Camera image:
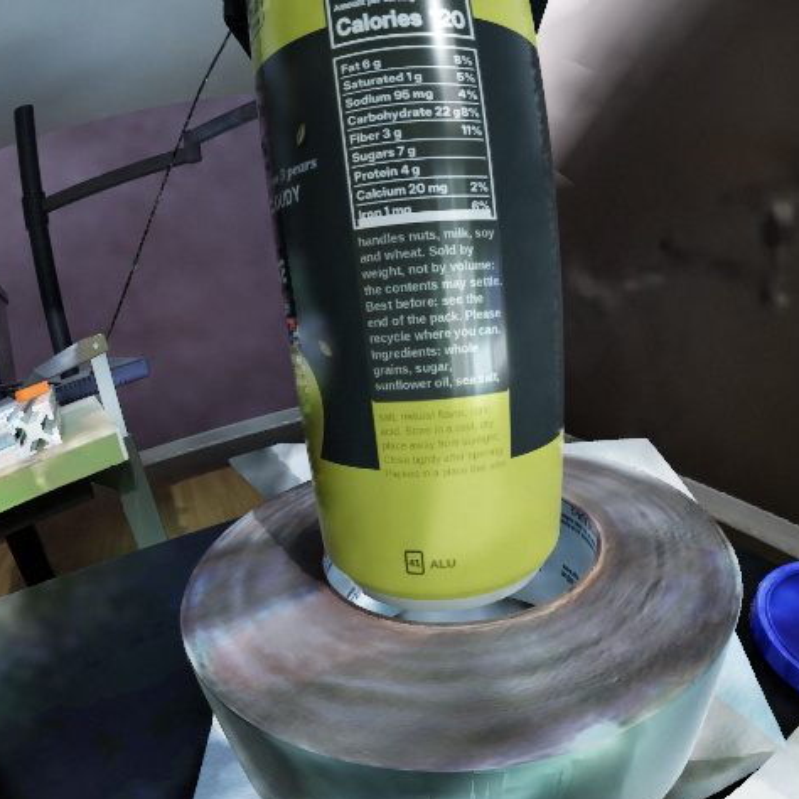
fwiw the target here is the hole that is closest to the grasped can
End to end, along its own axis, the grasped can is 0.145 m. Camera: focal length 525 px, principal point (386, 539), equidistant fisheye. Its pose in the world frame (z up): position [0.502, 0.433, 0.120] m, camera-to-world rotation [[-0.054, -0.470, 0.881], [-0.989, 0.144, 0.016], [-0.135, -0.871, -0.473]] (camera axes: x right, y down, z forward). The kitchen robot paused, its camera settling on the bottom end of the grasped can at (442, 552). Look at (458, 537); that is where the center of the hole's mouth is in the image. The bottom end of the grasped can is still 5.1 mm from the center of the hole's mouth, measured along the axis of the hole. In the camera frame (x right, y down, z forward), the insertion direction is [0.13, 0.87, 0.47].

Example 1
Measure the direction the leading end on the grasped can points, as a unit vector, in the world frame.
[0.01, 0.03, -1.00]

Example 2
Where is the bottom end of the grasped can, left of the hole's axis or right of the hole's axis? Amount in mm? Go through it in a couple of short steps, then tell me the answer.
Leading end at (442, 552), hole at (458, 537)
Gap along the axis ≈ 5.1 mm
Pushed straight in, it lands at (444, 570)
Its miss has a component of 16.9 px left
Scale that way ≈ 3.82 px/mm
Offset = 16.9 / 3.82 = 4.4 mm
Answer: 4.4 mm left

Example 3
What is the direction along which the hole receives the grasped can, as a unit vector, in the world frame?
[0.00, 0.00, -1.00]

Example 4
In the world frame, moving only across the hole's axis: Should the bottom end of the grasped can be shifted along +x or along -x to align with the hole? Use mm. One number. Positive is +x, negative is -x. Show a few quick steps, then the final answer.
Move right ≈ 4.4 mm, along [-0.12, -0.99, 0.00]
Move farther from the camera ≈ 16.3 mm, along [0.99, -0.12, 0.00]
x: 4.4 × -0.12 + 16.3 × 0.99 = 15.6 mm
Answer: 15.6

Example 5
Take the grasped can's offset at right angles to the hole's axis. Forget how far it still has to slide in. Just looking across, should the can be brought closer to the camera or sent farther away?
farther away

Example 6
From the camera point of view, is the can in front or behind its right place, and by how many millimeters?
In front, 16.3 mm

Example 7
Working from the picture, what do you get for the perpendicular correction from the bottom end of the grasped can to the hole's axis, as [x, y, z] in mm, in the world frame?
[15.6, -6.3, 0.0]

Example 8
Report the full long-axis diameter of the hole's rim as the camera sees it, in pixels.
274

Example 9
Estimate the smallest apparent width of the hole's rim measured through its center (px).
138

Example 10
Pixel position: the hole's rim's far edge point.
(452, 483)

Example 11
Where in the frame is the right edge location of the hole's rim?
(592, 525)

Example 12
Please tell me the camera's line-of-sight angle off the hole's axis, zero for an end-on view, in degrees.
61

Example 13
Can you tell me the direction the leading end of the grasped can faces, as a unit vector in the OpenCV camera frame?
[0.11, 0.87, 0.48]

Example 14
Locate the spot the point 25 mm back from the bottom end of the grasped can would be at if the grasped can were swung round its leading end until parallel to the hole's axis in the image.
(432, 455)

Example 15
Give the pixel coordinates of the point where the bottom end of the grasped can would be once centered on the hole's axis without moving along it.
(457, 520)
